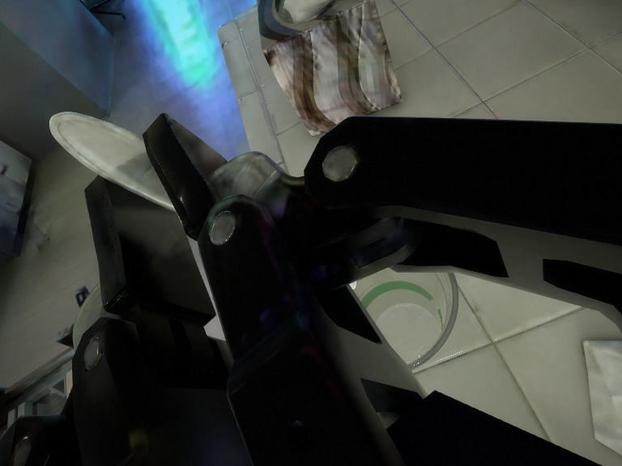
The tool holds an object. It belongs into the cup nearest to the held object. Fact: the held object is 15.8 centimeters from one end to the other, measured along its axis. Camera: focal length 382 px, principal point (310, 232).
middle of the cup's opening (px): (375, 294)
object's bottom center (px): (352, 289)
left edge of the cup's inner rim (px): (307, 303)
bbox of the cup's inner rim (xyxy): [307, 229, 452, 371]
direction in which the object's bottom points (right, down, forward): [0.44, 0.33, 0.84]
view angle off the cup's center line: 23°
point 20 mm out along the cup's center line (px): (366, 283)
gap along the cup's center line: 0.035 m
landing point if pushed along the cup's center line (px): (369, 308)

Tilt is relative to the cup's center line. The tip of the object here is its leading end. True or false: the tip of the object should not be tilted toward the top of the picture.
True

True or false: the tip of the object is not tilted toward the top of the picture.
False

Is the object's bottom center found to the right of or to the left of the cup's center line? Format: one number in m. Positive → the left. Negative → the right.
0.005

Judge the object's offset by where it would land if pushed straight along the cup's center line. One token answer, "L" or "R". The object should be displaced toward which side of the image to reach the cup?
R

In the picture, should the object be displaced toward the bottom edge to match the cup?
No

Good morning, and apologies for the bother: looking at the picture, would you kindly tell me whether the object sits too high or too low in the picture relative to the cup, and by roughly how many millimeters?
Too low, by 8 mm
